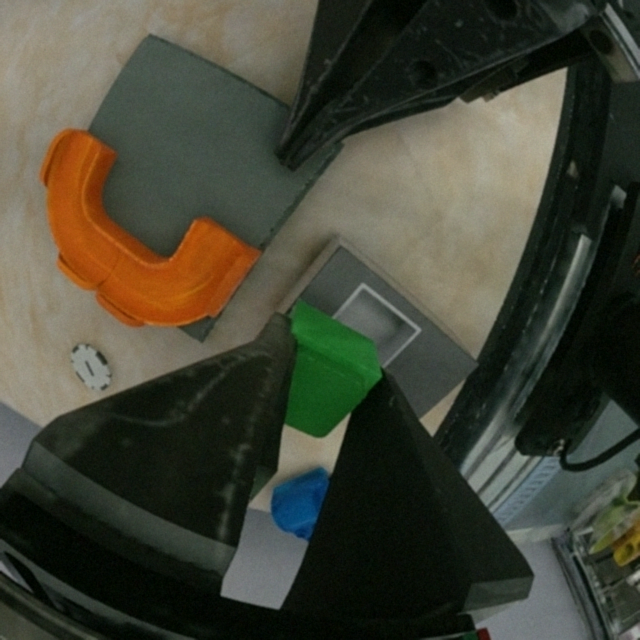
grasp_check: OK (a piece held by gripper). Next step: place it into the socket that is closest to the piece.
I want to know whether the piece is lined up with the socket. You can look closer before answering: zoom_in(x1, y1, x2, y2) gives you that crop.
zoom_in(90, 160, 440, 510)
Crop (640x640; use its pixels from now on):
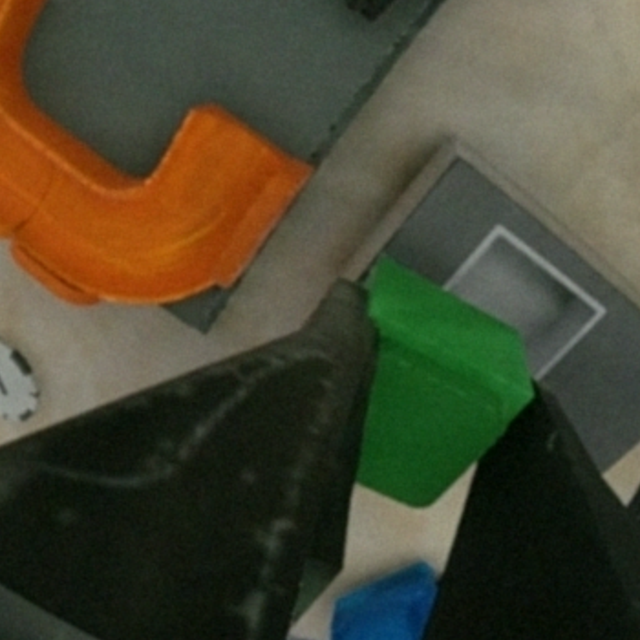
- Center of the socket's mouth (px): (503, 325)
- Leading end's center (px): (408, 354)
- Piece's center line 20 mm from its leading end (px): (400, 422)
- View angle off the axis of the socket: 27 degrees
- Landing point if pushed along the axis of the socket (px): (413, 305)
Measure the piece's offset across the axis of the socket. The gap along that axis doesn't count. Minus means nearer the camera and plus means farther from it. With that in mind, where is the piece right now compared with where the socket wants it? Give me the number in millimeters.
-7 mm
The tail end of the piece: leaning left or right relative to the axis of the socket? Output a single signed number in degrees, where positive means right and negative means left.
-1
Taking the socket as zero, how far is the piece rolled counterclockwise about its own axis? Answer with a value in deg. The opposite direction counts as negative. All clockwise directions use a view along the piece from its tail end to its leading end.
6
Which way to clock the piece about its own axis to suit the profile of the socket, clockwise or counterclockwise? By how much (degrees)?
Clockwise, 6 degrees
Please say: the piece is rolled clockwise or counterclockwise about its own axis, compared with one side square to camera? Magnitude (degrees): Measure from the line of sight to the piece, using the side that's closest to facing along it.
Clockwise, 26 degrees
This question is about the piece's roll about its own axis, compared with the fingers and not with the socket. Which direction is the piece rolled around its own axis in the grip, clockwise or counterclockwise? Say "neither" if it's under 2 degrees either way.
neither
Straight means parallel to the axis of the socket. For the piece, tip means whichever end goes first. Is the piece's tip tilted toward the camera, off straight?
Yes.
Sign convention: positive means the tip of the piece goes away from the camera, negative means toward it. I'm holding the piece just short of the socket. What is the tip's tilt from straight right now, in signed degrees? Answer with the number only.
-4
